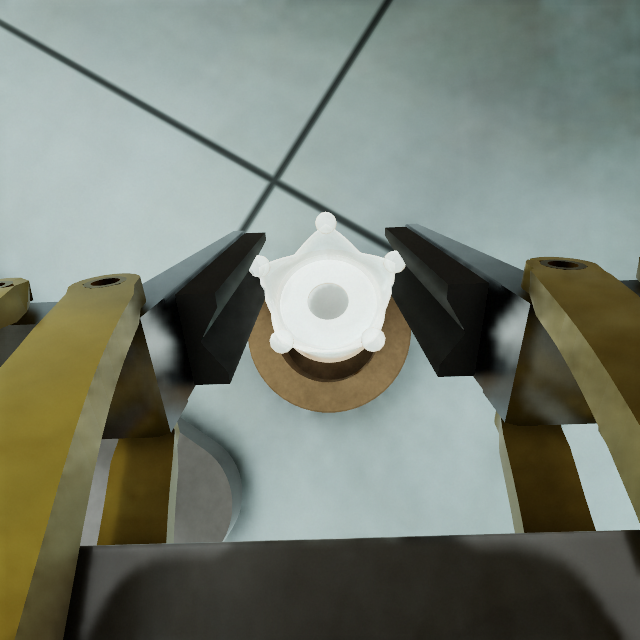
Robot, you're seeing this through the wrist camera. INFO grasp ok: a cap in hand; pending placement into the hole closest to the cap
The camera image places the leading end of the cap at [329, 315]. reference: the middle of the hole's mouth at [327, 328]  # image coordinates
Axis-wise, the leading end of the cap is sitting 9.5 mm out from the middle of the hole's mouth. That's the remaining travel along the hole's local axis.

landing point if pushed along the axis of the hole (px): [330, 318]

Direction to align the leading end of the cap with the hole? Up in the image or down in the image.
down
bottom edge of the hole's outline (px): [327, 382]

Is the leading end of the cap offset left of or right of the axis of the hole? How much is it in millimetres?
right, 1.5 mm

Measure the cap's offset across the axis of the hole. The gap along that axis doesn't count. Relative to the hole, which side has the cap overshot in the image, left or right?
Right
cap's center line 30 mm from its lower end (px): [326, 281]

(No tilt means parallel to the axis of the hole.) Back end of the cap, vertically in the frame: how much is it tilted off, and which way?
14.4°, up
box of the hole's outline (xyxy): [275, 277, 380, 382]
